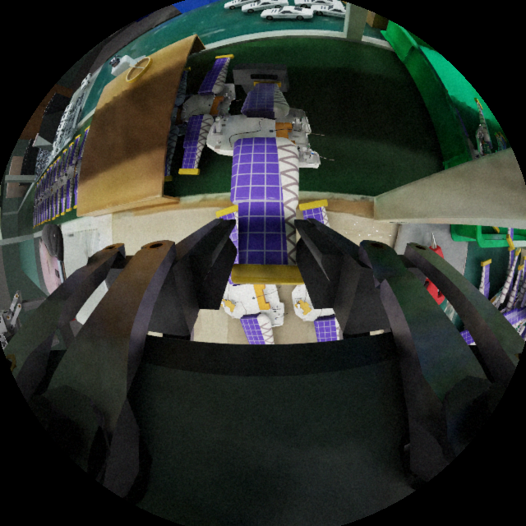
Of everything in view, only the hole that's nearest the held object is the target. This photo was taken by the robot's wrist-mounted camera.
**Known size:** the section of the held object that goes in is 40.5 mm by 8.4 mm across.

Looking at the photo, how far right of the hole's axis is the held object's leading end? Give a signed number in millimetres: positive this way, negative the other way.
+6.7
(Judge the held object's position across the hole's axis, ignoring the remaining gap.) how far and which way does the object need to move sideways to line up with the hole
6.7 mm left
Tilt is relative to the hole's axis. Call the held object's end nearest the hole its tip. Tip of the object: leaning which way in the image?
Left
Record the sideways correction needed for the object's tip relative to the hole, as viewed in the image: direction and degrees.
Right, 3°
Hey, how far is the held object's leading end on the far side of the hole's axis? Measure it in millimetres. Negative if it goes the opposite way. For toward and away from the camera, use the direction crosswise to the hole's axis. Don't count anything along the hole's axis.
+5.0
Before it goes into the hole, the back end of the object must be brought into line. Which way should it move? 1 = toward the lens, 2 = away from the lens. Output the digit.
2
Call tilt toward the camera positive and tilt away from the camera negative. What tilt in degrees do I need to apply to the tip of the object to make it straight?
+8°
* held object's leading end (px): (267, 82)
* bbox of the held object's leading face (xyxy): [253, 80, 280, 85]
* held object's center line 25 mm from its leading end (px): (267, 87)
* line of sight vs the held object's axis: 17°
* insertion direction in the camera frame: [0.08, -0.98, 0.18]
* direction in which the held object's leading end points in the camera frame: [0.01, -0.95, 0.31]
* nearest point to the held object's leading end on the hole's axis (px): (263, 79)
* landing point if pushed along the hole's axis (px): (267, 79)
